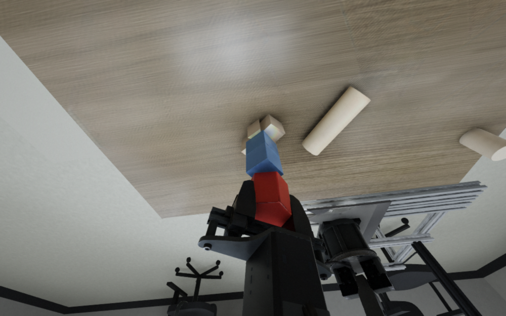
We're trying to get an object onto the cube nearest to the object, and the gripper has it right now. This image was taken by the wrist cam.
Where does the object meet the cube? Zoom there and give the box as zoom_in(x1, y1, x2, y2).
zoom_in(210, 140, 320, 250)
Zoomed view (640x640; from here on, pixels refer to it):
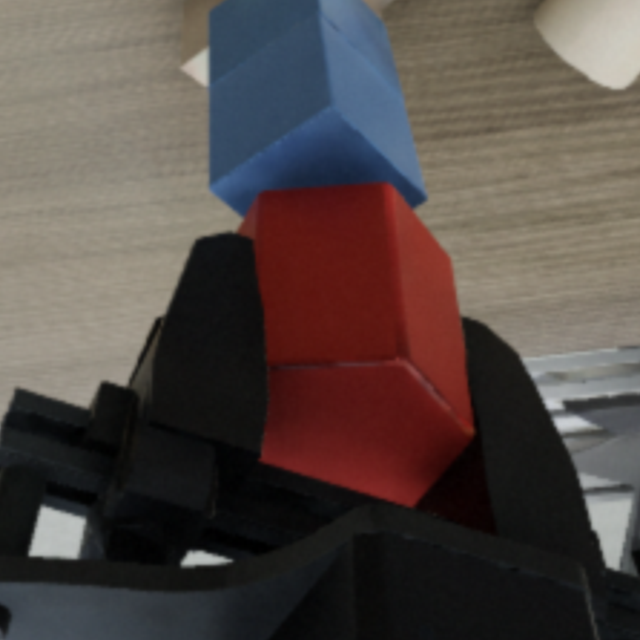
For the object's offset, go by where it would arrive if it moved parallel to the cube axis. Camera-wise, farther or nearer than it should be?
Farther
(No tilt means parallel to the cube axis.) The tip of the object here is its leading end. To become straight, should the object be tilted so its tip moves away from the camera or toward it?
It should be tilted so its tip moves toward the camera.
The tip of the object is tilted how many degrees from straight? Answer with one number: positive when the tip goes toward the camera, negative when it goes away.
-3°
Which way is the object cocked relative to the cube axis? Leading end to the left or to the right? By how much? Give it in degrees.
right, 5°
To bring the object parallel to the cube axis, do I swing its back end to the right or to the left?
right
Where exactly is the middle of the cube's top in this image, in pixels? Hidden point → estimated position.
(319,196)
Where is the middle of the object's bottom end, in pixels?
(332,265)
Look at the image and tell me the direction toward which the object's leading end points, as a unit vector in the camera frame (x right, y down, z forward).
[0.06, -0.57, 0.82]
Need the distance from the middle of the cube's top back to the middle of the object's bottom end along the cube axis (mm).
6 mm
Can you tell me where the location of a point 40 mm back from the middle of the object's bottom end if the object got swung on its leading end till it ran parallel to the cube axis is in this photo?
(358,453)
